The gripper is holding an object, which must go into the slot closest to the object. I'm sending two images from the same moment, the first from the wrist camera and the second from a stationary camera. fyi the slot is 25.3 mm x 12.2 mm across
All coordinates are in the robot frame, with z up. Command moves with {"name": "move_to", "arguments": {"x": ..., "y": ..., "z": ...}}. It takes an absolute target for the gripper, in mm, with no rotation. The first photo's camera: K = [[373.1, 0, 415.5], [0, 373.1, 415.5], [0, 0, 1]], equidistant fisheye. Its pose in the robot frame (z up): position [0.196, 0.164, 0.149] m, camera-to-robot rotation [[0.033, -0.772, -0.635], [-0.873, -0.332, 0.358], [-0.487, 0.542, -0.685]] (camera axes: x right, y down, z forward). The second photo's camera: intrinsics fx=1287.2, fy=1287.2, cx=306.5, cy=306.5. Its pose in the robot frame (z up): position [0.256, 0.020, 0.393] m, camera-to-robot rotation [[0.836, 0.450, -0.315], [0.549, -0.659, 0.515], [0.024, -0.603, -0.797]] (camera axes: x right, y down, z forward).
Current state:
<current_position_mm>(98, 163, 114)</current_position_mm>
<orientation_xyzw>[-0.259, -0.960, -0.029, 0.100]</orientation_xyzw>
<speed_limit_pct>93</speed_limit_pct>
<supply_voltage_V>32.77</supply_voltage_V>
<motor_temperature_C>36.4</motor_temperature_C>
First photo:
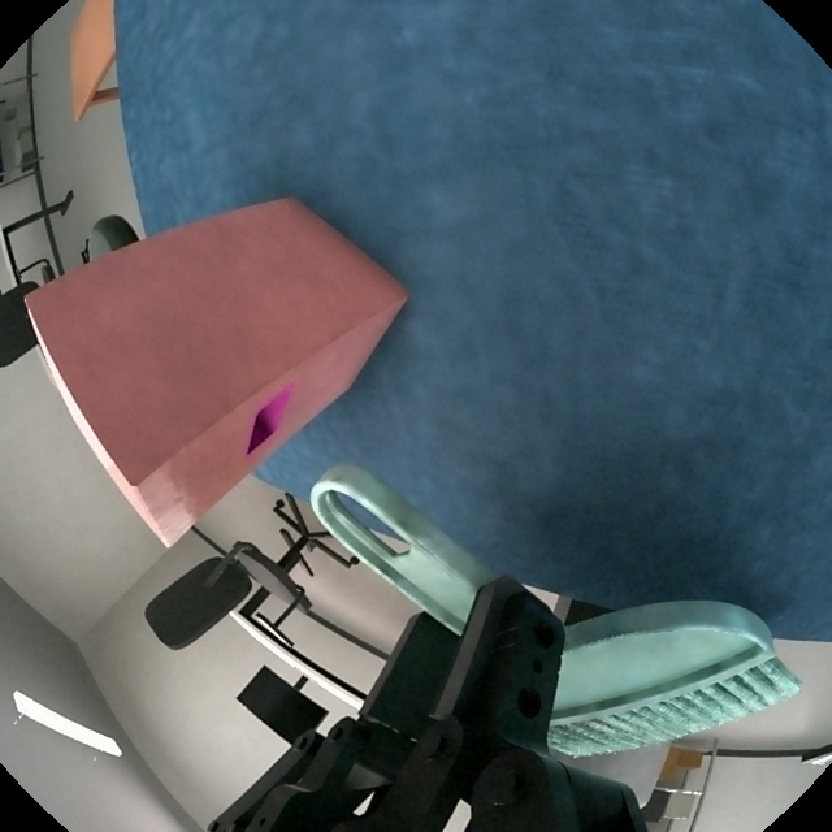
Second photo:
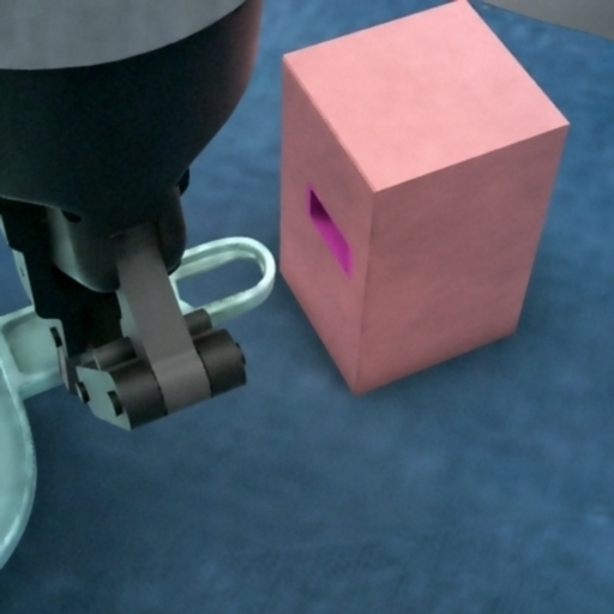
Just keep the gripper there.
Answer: {"name": "move_to", "arguments": {"x": 98, "y": 163, "z": 114}}
